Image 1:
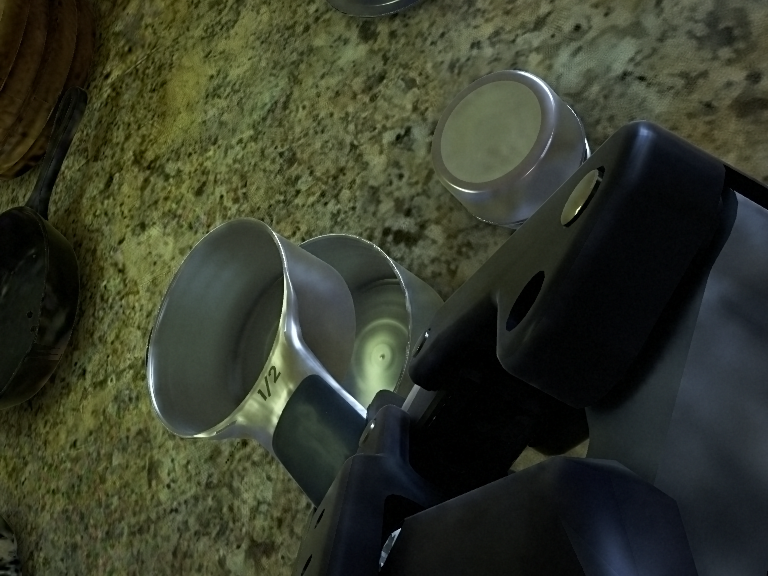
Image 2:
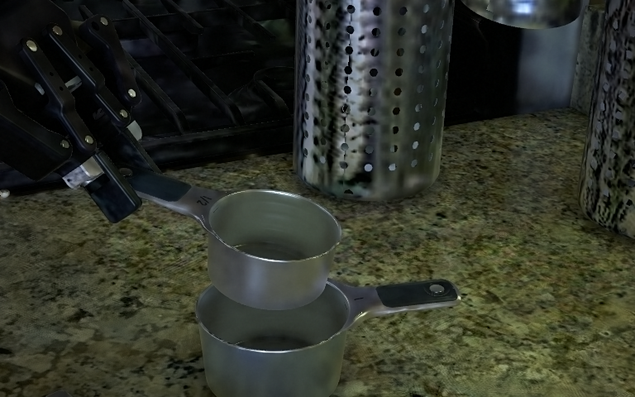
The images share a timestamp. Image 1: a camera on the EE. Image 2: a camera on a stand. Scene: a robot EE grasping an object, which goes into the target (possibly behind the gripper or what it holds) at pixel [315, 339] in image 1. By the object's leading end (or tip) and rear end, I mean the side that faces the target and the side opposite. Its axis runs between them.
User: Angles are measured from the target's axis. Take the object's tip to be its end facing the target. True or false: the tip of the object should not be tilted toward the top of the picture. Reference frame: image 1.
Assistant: False

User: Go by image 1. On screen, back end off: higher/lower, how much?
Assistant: Higher, 3°

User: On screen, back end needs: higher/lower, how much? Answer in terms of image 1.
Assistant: Lower, 3°

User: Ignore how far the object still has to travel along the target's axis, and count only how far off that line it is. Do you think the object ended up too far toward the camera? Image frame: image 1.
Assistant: Yes

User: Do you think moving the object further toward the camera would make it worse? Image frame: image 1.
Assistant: Yes

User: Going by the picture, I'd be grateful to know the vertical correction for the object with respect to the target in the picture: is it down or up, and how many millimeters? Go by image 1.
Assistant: Up, 5.0 mm

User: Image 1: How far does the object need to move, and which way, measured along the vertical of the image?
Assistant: 5.0 mm toward the top

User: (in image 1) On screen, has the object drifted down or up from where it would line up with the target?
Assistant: Down

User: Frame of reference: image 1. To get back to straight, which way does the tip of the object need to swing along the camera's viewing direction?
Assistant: Away from the camera
